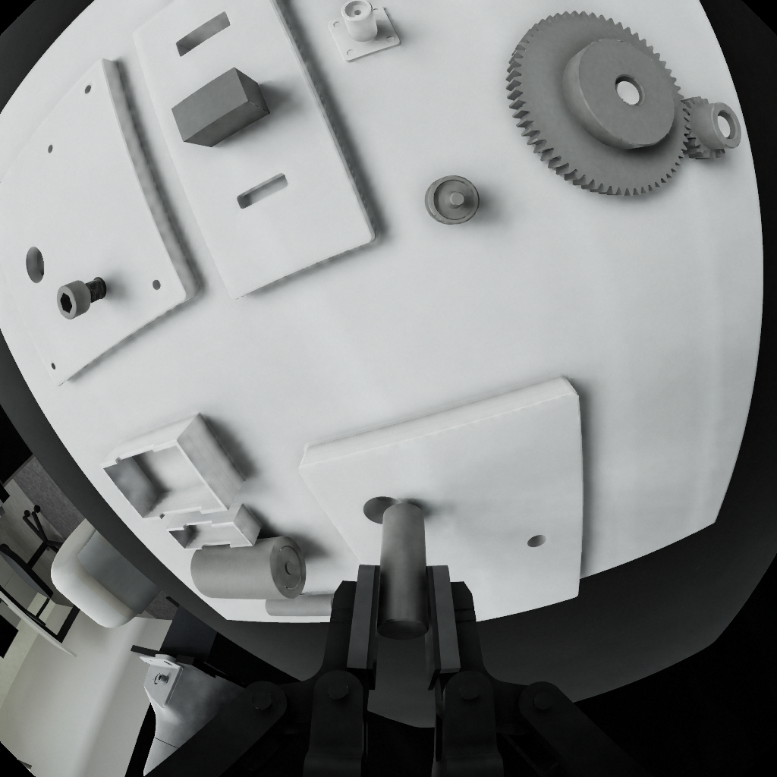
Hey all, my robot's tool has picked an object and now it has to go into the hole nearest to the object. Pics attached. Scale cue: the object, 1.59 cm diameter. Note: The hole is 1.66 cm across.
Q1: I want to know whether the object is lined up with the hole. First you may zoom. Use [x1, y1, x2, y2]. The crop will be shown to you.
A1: [310, 440, 550, 680]
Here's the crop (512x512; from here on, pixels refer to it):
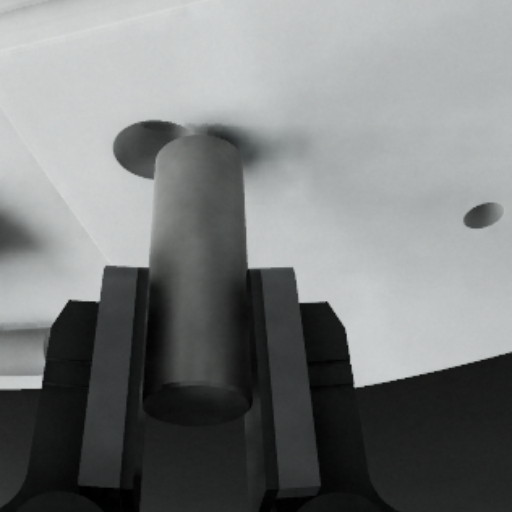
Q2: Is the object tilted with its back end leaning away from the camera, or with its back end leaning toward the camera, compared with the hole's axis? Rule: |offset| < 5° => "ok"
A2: ok
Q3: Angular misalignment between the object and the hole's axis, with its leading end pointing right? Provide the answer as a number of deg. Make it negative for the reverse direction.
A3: -1
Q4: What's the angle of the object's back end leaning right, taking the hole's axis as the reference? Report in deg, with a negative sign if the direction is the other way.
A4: 1
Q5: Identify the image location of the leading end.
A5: (199, 162)
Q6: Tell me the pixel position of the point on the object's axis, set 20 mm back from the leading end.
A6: (198, 249)
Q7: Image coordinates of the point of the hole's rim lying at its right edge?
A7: (202, 154)
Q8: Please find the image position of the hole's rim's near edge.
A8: (159, 121)
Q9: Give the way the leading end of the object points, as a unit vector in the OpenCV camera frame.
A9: [0.04, -0.46, 0.89]
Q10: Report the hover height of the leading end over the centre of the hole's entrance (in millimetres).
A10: 3.7
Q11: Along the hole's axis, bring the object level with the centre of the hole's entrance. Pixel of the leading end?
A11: (199, 148)
